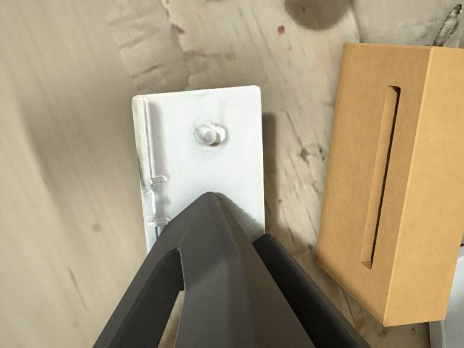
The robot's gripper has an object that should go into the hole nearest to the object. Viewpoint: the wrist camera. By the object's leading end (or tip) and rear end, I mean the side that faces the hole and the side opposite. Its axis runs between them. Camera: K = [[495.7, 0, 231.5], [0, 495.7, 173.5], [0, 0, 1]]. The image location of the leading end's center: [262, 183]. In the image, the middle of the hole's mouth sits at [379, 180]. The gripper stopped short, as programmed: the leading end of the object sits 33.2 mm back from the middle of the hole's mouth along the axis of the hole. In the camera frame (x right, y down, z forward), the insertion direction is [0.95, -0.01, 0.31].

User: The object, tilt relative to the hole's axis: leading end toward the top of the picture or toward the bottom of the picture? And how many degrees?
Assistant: Up, 8°

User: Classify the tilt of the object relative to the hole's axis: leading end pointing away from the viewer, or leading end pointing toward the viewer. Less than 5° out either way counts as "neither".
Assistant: neither

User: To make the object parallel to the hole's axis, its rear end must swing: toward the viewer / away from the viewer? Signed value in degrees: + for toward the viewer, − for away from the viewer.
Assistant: -1

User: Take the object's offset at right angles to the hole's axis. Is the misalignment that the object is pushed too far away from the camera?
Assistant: No

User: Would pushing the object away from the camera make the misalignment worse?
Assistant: No

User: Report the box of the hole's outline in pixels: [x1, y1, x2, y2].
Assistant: [359, 84, 401, 271]

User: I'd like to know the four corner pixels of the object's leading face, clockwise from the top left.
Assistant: [258, 88], [261, 88], [266, 270], [263, 267]

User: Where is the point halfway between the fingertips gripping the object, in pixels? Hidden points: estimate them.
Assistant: [222, 231]

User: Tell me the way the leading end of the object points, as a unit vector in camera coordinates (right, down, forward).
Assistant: [0.93, -0.14, 0.33]

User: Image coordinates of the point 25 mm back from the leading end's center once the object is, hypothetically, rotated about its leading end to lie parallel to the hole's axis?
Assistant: [150, 185]

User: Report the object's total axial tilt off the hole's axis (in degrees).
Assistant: 8°
